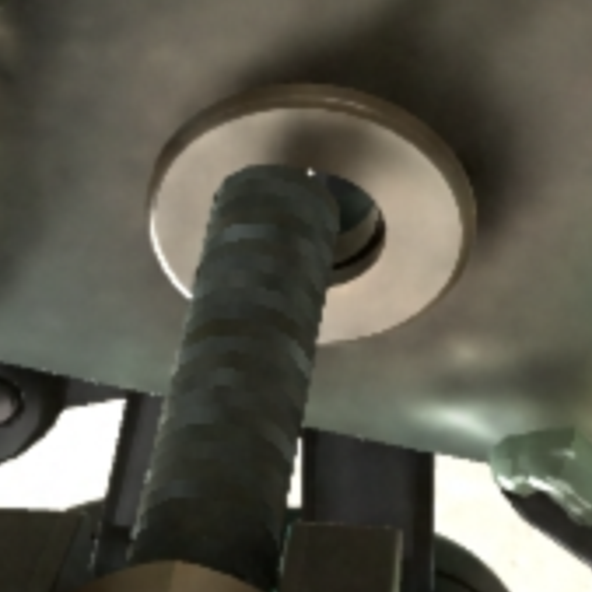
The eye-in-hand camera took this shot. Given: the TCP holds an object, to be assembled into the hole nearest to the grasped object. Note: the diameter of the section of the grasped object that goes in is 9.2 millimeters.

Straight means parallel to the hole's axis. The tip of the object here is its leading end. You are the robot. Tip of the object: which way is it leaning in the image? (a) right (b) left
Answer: a

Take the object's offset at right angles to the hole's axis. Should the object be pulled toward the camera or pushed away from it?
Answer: pushed

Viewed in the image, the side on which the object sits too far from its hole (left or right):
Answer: Left
